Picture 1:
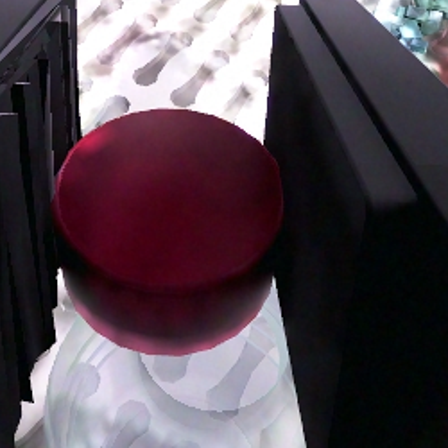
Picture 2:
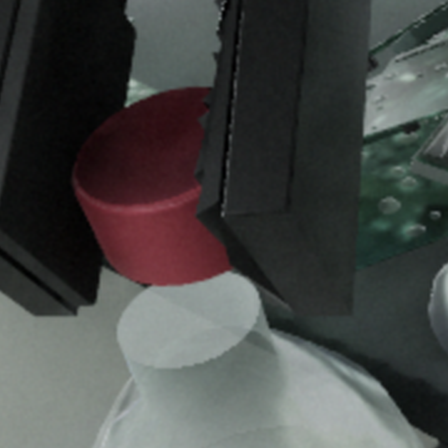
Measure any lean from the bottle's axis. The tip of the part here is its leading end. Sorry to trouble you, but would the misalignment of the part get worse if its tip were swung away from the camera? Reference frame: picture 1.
No
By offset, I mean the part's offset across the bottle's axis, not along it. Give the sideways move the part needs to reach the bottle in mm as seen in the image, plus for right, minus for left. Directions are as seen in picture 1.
+7 mm
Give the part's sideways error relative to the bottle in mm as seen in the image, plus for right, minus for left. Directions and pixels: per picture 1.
-7 mm
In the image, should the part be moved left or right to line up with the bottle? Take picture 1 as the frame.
Right
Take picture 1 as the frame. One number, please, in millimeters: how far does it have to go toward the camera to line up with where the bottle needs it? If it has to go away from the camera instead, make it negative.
+1 mm
